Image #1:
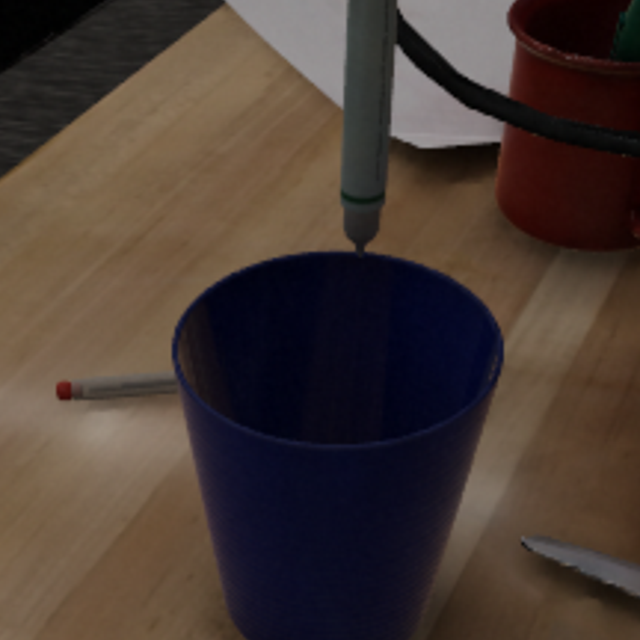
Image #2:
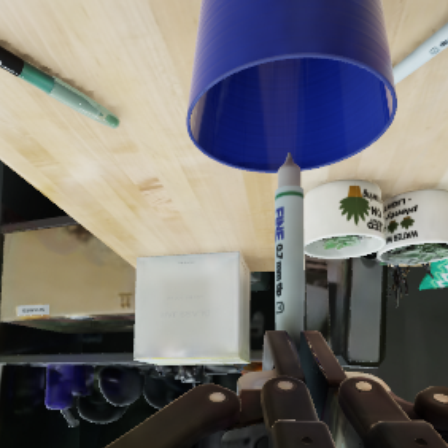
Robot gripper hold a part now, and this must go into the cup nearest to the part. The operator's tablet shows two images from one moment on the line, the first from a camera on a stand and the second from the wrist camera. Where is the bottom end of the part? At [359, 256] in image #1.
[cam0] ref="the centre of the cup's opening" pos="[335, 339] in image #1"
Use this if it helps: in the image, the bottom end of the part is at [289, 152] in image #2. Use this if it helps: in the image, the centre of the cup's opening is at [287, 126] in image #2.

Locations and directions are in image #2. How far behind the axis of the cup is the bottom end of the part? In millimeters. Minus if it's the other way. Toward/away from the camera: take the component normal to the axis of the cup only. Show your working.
Image #2: leading end at [289, 152], cup at [287, 126]
Image #1: leading end at [359, 256], cup at [335, 339]
Let g be the gap along the axis, d the offset away from image #2's camera, and s the offset to the right in image #2
s ≈ 0.6 mm
In image #2 it looks 9.0 mm out along the axis: 0.86 g + 0.5 d = 9.0
In image #1 it looks 20.0 mm out along the axis: 0.81 g - 0.54 d - 0.23 s = 20.0
Solving: g = 17.2 mm, d = -11.5 mm
=> -11.5

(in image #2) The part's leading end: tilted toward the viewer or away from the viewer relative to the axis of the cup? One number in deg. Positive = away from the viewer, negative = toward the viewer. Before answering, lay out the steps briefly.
If it were straight, the part would be seen about 62° from end-on
It's seen about 62° from end-on
Its back end leans 62 - 62 = 0°
=> 0

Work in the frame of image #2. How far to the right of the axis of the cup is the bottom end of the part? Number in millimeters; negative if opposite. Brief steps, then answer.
Leading end at [289, 152], cup at [287, 126]
Gap along the axis ≈ 17.2 mm
Pushed straight in, it lands at [288, 109]
Its miss has a component of 1.6 px to the right
Scale that way ≈ 2.62 px/mm
Offset = 1.6 / 2.62 = 0.6 mm
=> 0.6
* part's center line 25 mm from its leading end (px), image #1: [364, 160]
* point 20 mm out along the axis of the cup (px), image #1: [337, 270]
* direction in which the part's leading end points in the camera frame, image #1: [0.07, 0.70, 0.71]
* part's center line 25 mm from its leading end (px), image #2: [289, 217]
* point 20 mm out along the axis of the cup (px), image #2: [287, 174]
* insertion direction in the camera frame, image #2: [0.01, -0.99, 0.10]
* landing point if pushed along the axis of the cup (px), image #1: [356, 315]
